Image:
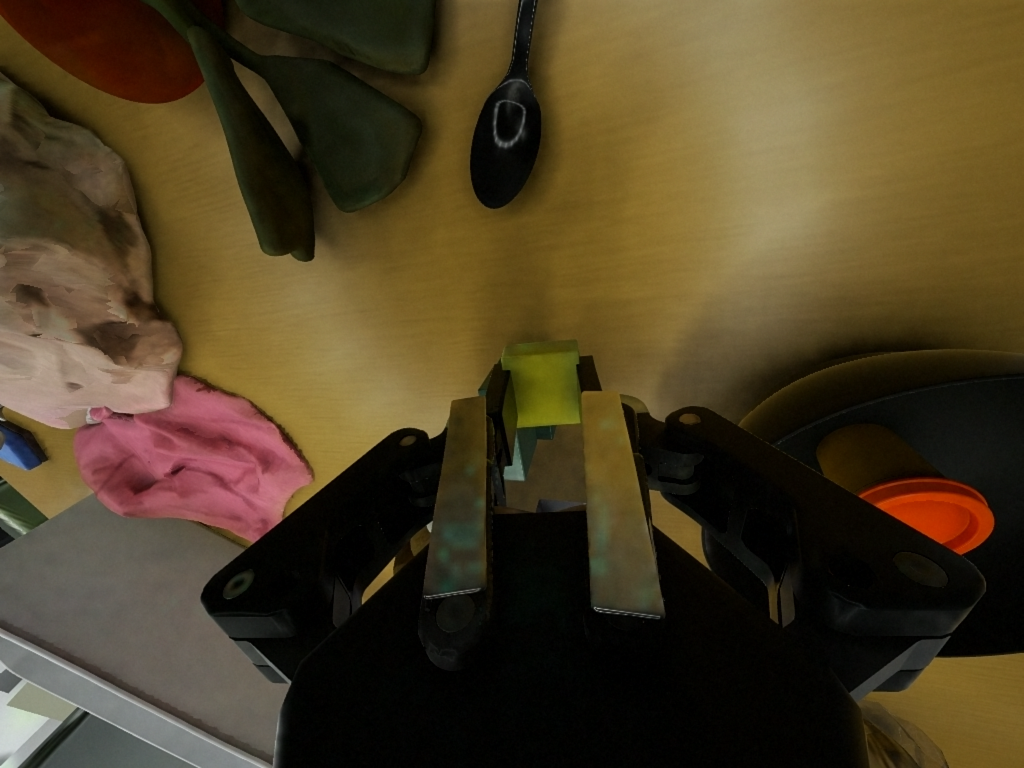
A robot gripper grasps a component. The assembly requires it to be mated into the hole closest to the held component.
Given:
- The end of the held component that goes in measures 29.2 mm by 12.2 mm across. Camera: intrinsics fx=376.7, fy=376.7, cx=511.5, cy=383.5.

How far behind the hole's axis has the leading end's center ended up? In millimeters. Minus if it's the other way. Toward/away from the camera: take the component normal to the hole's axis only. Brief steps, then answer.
Leading end at [547, 418], hole at [567, 513]
Gap along the axis ≈ 60.7 mm
Pushed straight in, it lands at [561, 518]
Its miss has a component of 4.7 px toward the viewer
Scale that way ≈ 1.61 px/mm
Offset = 4.7 / 1.61 = 2.9 mm
Final answer: -2.9

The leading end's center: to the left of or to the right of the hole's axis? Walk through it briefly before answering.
Leading end at [547, 418], hole at [567, 513]
Gap along the axis ≈ 60.7 mm
Pushed straight in, it lands at [561, 518]
Its miss has a component of 6.6 px to the left
Scale that way ≈ 2.01 px/mm
Offset = 6.6 / 2.01 = 3.3 mm
Final answer: Left

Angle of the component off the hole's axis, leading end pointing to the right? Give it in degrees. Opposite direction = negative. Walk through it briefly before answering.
Leading end at [547, 418]
30 mm back along its center line: [540, 354]
If it were straight, that would be at [538, 354]
The difference has a component of 1.4 px to the right
At about 2.63 px/mm, that's 1.4 / 2.63 = 0.5 mm
Its back end leans asin(0.5 / 30) = 1° that way, so its leading end points to the left
Final answer: -1

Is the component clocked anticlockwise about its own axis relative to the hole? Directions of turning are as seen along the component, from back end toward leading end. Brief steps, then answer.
Across its leading end, its midline runs from [514, 421] to [581, 416]
Matched to the hole, that would run from [515, 417] to [581, 420]
So it's rolled about 11° anticlockwise
Final answer: Yes
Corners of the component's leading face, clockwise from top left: [515, 413], [581, 408], [582, 425], [513, 429]
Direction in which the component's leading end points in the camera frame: [0.14, 0.87, 0.48]
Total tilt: 1°
